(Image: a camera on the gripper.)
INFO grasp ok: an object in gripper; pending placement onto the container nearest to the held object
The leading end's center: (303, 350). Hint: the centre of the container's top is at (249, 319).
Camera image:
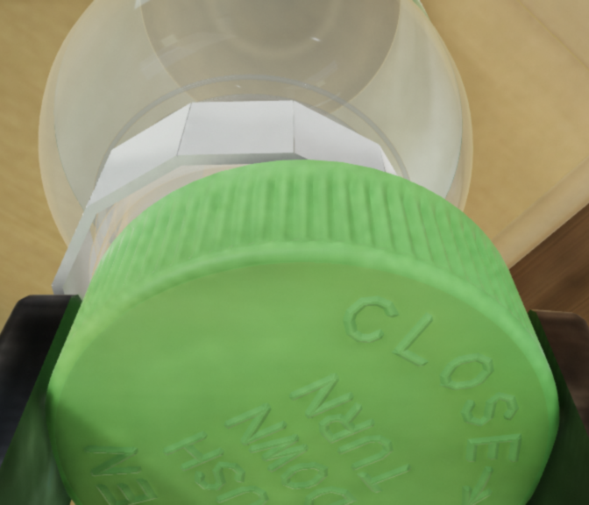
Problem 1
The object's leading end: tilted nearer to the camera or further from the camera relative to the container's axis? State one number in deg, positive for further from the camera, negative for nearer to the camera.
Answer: 0.6
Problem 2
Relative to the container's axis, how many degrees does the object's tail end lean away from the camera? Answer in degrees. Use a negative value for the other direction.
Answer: -0.6
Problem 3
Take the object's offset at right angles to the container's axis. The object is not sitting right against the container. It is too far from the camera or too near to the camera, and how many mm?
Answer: Too far from the camera, by 2.5 mm.
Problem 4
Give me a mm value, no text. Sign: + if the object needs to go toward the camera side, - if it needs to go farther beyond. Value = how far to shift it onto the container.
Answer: 2.5
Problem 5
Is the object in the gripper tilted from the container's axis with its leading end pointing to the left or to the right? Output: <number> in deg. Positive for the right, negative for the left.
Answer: 0.8
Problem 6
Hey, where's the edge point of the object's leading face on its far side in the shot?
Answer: (296, 486)
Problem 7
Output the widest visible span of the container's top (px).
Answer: 385 px
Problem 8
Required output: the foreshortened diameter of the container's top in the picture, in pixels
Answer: 291 px
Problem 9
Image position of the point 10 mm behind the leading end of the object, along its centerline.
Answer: (303, 404)
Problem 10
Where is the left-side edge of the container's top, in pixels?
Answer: (53, 316)
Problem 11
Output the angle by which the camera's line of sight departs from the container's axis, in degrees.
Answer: 40.9°
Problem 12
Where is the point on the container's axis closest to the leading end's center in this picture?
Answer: (248, 335)
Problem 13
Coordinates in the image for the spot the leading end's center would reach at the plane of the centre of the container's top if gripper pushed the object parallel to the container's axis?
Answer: (302, 334)
